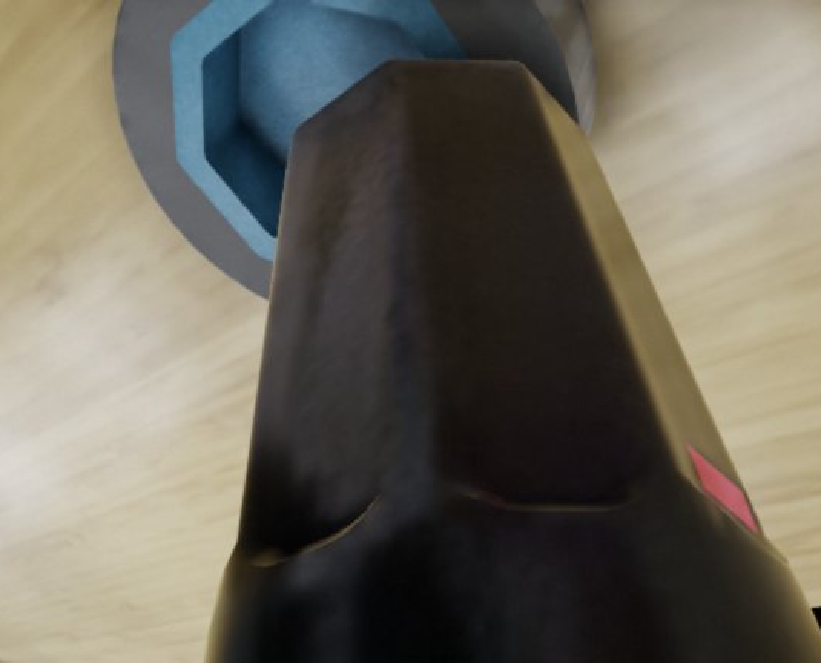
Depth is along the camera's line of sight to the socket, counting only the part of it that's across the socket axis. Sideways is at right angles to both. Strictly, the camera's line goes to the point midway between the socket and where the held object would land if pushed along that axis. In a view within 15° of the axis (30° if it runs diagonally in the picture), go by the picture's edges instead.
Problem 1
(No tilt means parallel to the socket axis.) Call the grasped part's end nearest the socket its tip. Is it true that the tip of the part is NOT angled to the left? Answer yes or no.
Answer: no

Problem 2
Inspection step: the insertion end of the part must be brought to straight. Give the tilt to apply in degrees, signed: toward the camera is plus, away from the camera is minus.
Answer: -2°

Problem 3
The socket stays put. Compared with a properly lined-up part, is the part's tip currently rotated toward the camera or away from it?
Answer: The tip is rotated 2° toward the camera.

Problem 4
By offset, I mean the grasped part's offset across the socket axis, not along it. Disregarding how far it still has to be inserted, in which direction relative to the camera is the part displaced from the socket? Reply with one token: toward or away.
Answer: toward

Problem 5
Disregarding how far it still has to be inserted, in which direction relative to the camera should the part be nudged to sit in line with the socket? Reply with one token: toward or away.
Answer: away

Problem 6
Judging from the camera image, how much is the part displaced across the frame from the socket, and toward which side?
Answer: 20 mm toward the right

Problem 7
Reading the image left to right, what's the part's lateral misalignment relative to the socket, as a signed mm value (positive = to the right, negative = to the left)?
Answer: +20 mm
